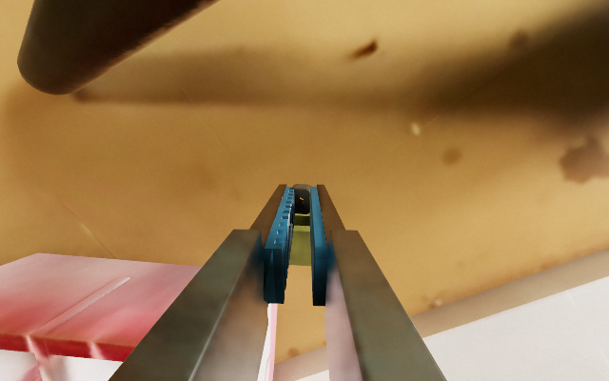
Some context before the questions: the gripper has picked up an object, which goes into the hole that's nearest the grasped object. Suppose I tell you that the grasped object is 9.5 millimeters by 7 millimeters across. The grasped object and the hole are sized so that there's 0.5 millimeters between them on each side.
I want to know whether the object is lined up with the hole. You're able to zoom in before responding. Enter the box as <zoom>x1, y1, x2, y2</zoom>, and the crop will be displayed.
<zoom>240, 170, 350, 280</zoom>
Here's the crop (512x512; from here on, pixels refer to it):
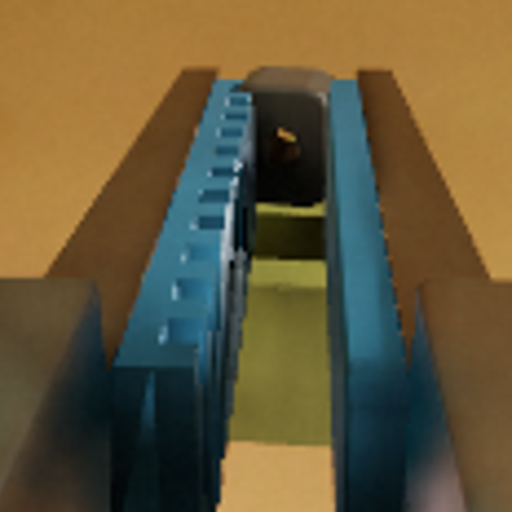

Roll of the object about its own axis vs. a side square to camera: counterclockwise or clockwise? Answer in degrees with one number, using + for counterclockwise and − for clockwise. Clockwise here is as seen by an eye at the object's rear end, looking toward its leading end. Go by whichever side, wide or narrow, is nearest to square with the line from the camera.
-10

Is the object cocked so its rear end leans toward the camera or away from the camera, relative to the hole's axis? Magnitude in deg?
away, 13°

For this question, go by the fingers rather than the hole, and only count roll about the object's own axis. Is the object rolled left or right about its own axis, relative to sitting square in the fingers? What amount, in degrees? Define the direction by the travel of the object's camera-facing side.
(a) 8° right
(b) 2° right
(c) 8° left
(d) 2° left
c

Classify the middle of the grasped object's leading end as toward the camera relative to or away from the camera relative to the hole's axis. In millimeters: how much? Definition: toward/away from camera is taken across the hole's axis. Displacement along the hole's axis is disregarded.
toward, 6.6 mm

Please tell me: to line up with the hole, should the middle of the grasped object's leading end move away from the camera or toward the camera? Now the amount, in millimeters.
away, 6.6 mm

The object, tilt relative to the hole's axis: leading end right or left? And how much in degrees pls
right, 1°

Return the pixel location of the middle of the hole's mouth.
(283, 236)

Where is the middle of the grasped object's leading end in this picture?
(286, 192)

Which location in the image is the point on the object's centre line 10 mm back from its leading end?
(286, 100)

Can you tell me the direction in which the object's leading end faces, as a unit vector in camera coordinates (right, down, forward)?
[0.00, 0.94, 0.33]

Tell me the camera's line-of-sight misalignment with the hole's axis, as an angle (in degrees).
48°

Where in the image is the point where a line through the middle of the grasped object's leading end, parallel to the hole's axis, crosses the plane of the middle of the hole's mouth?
(284, 276)
